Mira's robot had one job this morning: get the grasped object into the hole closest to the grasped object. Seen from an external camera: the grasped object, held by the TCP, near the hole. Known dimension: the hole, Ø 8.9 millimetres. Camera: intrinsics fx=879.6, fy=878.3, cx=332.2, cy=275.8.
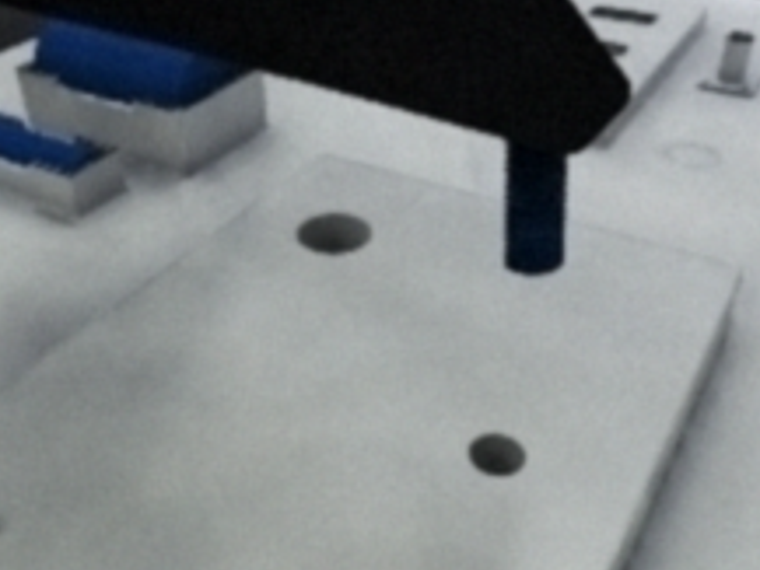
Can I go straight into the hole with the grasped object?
Not yet. Swing the grasped object's back end 5° right and 9° toward the camera, pivoting on its leading end. Shift the grasped object 2.0 mm left and 3.6 mm toward the camera. Then guide it straight in.

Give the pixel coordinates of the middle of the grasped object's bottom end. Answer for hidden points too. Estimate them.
(534, 263)

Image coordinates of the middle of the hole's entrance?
(497, 454)

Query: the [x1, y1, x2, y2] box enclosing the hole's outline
[469, 434, 525, 475]

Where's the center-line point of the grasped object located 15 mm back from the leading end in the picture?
(536, 162)

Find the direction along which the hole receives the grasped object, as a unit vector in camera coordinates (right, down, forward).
[0.03, 0.82, 0.58]

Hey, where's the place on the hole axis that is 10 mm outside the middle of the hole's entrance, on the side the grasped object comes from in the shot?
(502, 408)

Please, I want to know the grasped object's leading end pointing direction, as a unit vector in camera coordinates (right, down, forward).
[0.08, 0.90, 0.43]

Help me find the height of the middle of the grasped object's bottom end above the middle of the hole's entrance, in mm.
35.3 mm

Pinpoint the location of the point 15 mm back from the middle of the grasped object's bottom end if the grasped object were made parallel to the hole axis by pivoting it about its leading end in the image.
(546, 169)

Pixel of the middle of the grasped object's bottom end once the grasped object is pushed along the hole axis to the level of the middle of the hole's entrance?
(511, 440)
